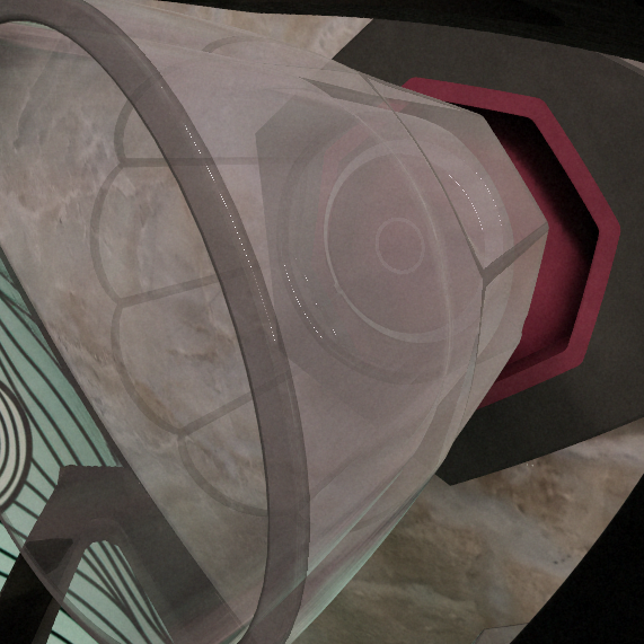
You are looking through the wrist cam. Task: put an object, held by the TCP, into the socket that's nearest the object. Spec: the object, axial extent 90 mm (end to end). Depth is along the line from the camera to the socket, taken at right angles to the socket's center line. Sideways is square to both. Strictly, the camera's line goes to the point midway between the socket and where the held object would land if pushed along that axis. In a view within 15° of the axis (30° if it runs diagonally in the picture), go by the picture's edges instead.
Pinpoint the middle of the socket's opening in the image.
[449, 249]
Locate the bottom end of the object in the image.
[407, 243]
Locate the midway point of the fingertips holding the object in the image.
[108, 275]
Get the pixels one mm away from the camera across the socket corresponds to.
4.0
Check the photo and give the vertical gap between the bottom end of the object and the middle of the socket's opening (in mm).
6.5
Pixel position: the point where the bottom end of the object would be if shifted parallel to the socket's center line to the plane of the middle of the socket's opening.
[419, 238]
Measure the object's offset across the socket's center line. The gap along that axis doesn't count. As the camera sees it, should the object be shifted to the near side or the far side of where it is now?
the near side
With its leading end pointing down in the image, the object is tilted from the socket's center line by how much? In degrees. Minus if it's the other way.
+2
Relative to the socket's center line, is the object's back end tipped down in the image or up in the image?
Up
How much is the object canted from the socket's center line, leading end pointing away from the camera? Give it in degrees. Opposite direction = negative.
-1
